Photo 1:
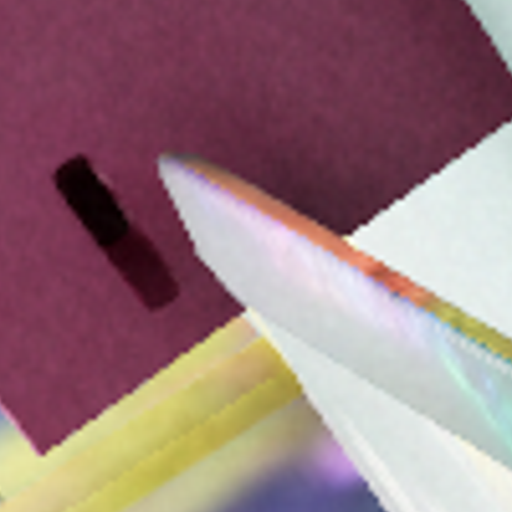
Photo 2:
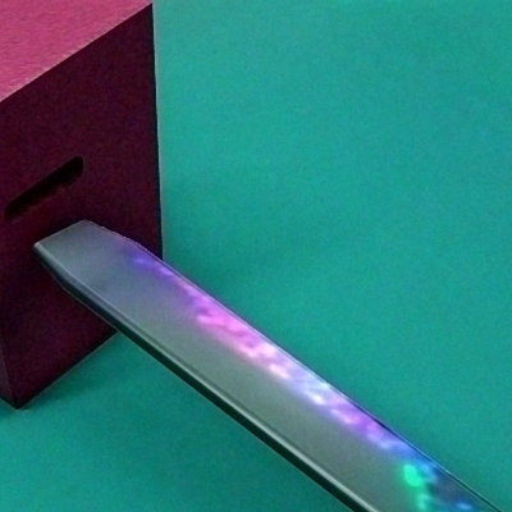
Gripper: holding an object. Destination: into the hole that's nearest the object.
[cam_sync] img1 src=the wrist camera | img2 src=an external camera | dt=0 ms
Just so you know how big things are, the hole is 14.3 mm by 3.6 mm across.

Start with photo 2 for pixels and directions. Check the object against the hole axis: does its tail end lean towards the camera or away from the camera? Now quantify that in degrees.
away, 3°
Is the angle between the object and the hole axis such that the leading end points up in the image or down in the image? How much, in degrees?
up, 7°
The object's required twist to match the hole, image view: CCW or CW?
CCW
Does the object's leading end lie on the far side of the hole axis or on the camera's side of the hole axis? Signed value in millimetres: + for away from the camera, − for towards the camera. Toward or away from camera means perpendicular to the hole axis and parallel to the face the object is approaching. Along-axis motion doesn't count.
3.7
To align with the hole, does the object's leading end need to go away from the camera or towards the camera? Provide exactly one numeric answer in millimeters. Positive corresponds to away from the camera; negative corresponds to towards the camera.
-3.7
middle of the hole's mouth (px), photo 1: [118, 233]
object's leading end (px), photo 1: [189, 207]
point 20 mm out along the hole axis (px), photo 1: [171, 299]
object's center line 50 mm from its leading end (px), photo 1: [449, 365]
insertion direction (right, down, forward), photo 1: [-0.36, -0.27, 0.89]
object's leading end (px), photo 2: [59, 235]
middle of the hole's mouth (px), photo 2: [44, 190]
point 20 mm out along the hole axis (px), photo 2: [158, 248]
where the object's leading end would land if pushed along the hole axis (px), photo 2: [45, 228]
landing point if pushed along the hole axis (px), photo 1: [181, 199]
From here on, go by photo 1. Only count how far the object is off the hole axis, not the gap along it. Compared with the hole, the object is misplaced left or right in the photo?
Right
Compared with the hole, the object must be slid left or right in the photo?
Left
